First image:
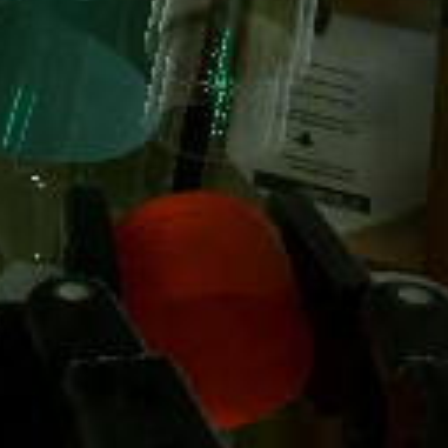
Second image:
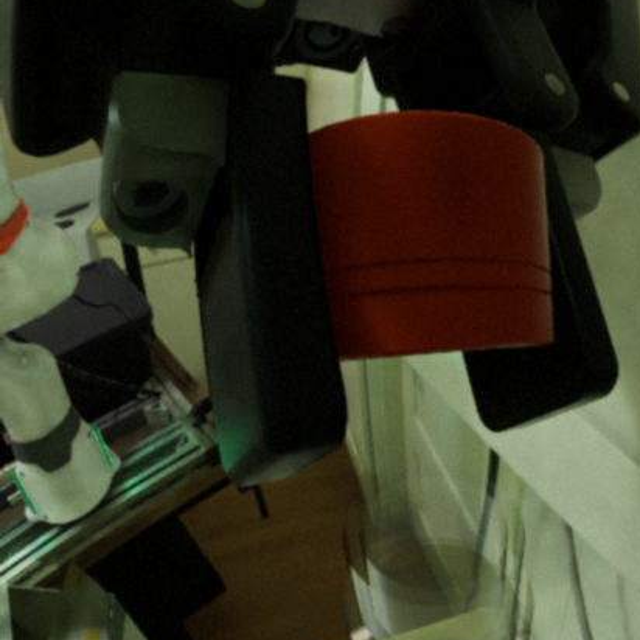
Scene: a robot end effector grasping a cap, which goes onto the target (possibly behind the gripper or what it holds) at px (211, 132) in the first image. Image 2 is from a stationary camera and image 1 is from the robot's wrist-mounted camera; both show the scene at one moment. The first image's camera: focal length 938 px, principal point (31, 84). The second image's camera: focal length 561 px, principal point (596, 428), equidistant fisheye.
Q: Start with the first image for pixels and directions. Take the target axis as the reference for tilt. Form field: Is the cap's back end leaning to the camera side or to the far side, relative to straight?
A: The back end leans 28° to the camera side.

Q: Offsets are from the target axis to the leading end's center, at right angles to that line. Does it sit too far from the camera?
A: No.

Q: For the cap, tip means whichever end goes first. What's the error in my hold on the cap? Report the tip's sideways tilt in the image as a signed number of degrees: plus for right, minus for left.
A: -15°

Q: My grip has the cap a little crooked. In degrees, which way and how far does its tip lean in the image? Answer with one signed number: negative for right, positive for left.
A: 15°

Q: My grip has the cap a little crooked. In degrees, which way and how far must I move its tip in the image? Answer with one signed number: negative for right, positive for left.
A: -15°
